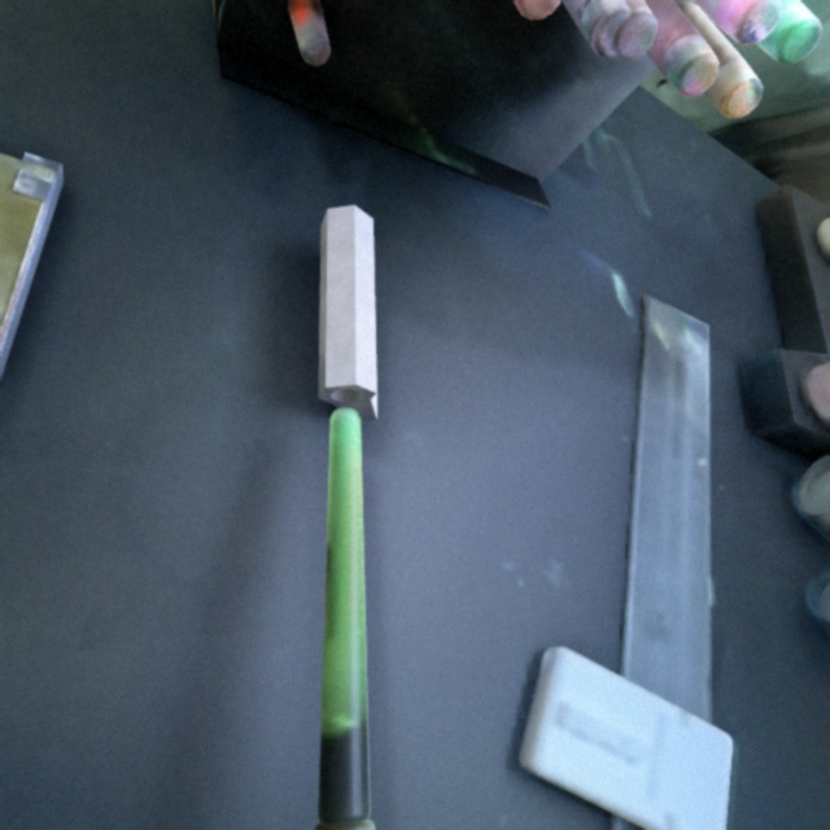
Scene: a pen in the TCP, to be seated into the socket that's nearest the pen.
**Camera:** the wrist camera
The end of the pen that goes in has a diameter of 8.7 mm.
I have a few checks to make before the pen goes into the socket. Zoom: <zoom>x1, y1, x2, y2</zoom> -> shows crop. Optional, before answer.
<zoom>250, 350, 440, 540</zoom>
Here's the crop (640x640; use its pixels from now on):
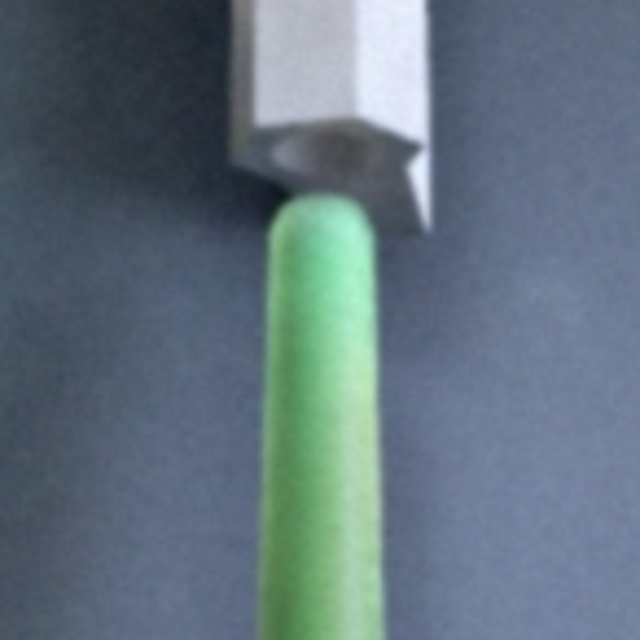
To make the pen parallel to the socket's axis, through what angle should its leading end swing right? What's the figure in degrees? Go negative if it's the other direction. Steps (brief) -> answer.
Leading end at x=322, y=210
30 mm back along its center line: x=320, y=569
If it were straight, that would be at x=322, y=589
The difference has a component of 2.0 px left
At about 13.83 px/mm, that's 2.0 / 13.83 = 0.1 mm
Its back end leans asin(0.1 / 30) = 0° that way
Answer: 0
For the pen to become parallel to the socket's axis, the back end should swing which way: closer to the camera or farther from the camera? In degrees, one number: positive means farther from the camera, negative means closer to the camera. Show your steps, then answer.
If it were straight, the pen would be seen about 69° from end-on
It's seen about 59° from end-on
Its back end leans 69 - 59 = 10° closer to the camera, so its leading end points farther from the camera
Answer: 10
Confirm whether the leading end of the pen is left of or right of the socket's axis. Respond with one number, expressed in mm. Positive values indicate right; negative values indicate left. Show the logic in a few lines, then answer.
Leading end at x=322, y=210, socket at x=328, y=154
Gap along the axis ≈ 6.1 mm
Pushed straight in, it lands at x=322, y=139
Its miss has a component of 6.7 px left
Scale that way ≈ 12.42 px/mm
Offset = 6.7 / 12.42 = 0.5 mm
Answer: -0.5
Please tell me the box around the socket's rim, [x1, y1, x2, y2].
[271, 132, 385, 175]
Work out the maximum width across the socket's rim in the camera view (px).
115 px
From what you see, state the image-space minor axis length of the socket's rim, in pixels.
43 px
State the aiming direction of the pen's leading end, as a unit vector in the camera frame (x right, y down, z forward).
[-0.06, -0.86, 0.51]
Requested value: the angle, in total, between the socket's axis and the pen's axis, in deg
10 degrees
